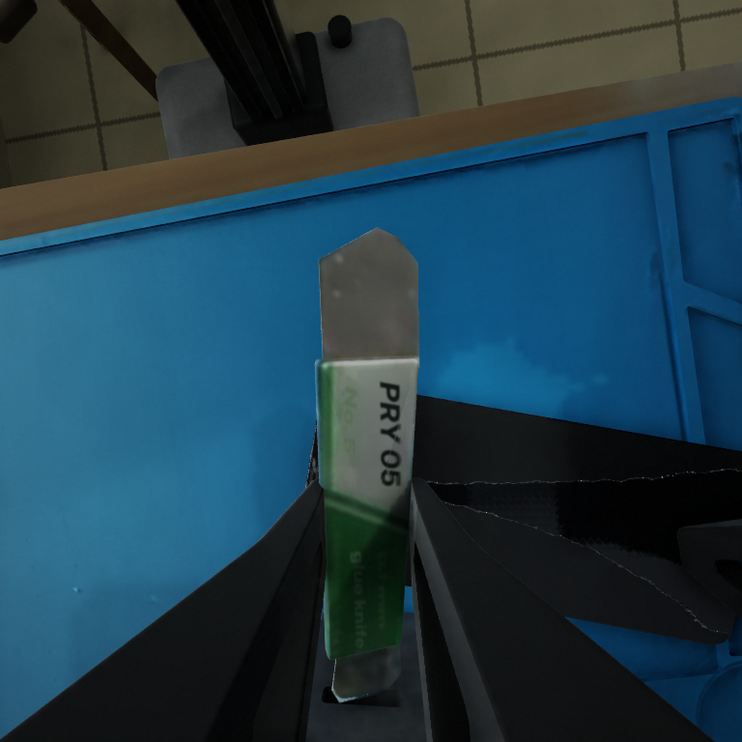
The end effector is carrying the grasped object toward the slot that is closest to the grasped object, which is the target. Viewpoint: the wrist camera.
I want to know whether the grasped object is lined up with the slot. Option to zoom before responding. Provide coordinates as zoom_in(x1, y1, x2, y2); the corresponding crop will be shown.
zoom_in(210, 322, 630, 742)
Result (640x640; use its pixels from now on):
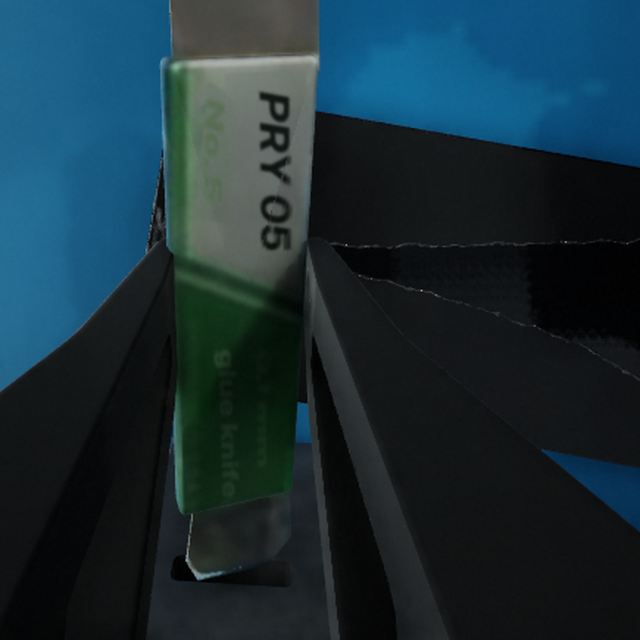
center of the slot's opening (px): [234, 570]
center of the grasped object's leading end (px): [236, 573]
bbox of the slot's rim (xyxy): [170, 555, 295, 587]
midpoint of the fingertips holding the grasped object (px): [242, 267]
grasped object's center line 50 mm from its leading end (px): [241, 348]
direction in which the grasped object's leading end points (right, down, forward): [-0.02, 0.96, 0.30]
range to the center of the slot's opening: 16.1 cm
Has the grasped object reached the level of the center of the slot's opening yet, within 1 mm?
yes
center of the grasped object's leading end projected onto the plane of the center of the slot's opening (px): [236, 578]
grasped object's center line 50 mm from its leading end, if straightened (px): [241, 309]
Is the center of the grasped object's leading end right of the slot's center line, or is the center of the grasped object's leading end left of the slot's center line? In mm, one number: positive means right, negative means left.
0
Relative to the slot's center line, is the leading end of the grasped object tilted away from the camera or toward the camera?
away
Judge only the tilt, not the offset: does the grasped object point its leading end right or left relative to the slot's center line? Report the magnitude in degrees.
0°
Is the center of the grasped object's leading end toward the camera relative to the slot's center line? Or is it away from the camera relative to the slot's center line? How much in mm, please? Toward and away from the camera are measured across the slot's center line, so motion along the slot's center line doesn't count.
toward, 2 mm
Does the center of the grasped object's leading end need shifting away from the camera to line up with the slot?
yes
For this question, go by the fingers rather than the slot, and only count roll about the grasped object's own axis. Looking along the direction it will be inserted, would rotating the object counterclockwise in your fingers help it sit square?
No
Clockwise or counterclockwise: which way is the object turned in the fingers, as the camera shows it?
counterclockwise
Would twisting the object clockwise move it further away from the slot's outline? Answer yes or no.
No
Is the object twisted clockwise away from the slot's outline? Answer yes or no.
No
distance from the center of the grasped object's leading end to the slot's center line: 2 mm
